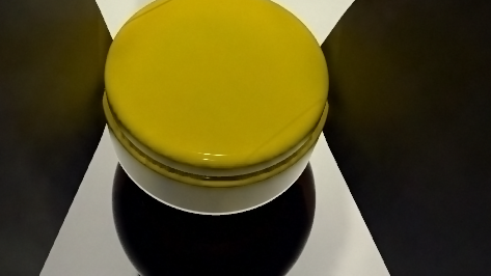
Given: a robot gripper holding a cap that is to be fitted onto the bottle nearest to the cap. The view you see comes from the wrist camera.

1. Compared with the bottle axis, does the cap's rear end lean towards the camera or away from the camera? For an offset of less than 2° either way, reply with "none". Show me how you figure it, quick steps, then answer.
Bottom at (213, 111)
10 mm back along its center line: (216, 79)
If it were straight, that would be at (213, 90)
The difference has a component of 12.3 px away from the camera
At about 5.25 px/mm, that's 12.3 / 5.25 = 2.3 mm
Its rear end leans asin(2.3 / 10) = 13° that way, so its bottom points towards the camera
Answer: Away
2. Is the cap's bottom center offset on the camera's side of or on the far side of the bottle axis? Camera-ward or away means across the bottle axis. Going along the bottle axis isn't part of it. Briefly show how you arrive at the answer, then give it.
Bottom at (213, 111), bottle at (213, 154)
Gap along the axis ≈ 9.7 mm
Pushed straight on, it lands at (213, 128)
Its miss has a component of 26.0 px away from the camera
Scale that way ≈ 4.87 px/mm
Offset = 26.0 / 4.87 = 5.3 mm
Answer: Far side
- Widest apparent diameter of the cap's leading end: 208 px
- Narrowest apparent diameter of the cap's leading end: 178 px
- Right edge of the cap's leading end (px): (315, 113)
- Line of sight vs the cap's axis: 34°
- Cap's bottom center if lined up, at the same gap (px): (213, 139)
